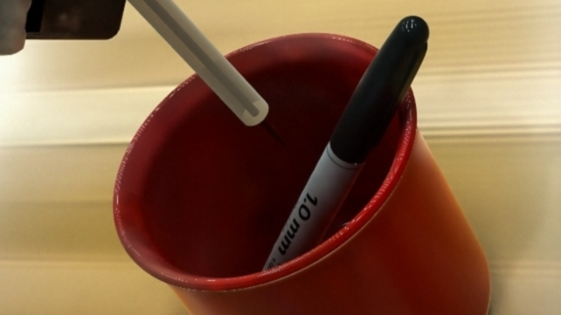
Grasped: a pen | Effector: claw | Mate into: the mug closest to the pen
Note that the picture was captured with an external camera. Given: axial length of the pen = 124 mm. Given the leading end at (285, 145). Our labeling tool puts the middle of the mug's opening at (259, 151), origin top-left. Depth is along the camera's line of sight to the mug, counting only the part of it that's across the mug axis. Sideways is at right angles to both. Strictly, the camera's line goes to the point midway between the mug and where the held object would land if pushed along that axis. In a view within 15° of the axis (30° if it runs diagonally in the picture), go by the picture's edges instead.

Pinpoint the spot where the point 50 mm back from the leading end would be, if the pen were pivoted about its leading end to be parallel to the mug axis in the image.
(208, 19)
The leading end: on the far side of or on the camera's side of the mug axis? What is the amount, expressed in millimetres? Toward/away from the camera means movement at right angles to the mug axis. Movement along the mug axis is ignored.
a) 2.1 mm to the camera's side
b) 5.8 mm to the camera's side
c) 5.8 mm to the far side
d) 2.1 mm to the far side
b
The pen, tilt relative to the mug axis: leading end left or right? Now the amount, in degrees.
Right, 8 degrees
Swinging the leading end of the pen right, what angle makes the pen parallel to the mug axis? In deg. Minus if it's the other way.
-8
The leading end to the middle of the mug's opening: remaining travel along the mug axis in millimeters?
1.8 mm
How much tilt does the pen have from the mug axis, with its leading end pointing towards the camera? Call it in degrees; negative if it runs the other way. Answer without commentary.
-1
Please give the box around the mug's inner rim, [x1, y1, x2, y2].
[120, 37, 401, 277]
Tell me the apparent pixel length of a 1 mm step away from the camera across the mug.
2.5
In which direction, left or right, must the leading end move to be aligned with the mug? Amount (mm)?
Left, 6.9 mm
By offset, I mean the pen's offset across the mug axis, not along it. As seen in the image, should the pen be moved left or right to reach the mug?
Left
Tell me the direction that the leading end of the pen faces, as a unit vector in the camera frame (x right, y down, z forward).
[0.50, 0.56, 0.67]
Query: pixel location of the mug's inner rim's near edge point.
(317, 246)
